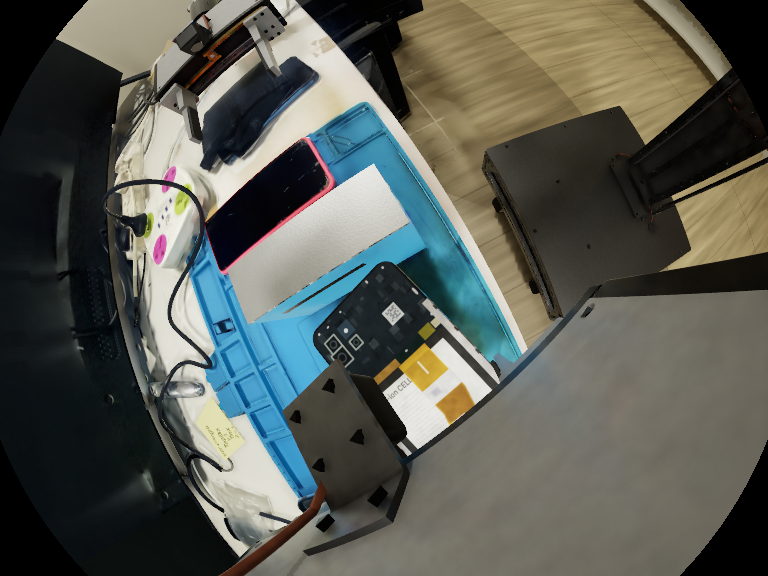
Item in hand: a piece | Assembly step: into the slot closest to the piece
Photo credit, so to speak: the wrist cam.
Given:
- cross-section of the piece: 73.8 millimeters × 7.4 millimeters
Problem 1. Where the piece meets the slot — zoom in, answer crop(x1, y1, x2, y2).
crop(140, 180, 460, 500)
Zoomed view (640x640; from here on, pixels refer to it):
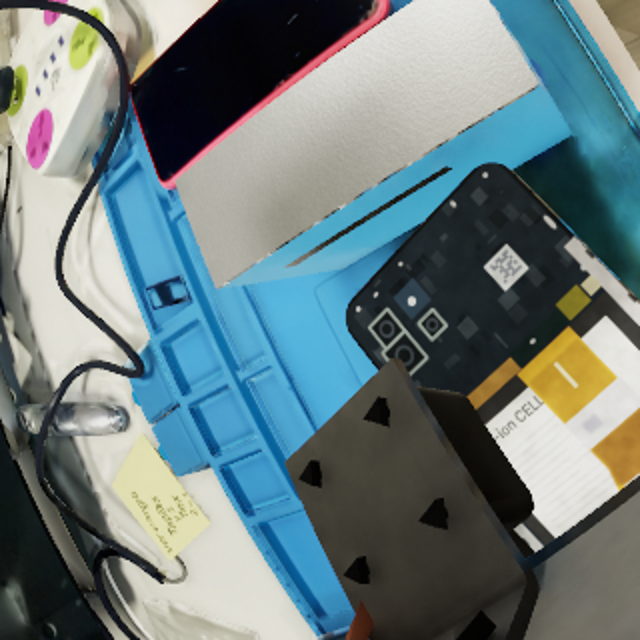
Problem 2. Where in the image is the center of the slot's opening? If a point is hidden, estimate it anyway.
(363,220)
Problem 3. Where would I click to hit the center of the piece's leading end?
(413,237)
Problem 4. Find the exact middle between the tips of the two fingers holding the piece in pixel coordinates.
(618,461)
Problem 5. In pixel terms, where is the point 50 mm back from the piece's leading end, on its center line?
(519,358)
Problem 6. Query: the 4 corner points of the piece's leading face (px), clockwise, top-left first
(480,159), (488,164), (354,307), (342,307)
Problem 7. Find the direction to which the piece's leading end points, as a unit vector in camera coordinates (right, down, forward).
[-0.65, -0.69, 0.31]
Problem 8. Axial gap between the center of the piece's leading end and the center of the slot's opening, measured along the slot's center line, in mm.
18 mm
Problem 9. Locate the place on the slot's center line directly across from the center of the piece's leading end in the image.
(384,263)
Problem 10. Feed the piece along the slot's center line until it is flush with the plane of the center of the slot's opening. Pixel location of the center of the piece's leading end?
(388,189)
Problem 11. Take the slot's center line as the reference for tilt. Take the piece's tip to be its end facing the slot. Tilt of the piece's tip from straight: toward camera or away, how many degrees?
Away, 14°
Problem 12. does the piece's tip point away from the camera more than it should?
yes
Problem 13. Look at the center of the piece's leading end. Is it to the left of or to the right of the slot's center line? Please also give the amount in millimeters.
right, 12 mm
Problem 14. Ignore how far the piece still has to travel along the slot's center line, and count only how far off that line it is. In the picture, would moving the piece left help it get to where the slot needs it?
Yes
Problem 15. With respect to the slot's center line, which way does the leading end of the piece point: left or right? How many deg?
left, 12 degrees
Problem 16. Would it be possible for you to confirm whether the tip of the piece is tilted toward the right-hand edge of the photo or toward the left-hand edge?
It is tilted toward the left-hand edge.
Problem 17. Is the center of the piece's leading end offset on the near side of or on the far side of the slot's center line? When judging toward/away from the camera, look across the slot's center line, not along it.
near side
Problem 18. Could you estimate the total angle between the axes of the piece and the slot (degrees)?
18 degrees
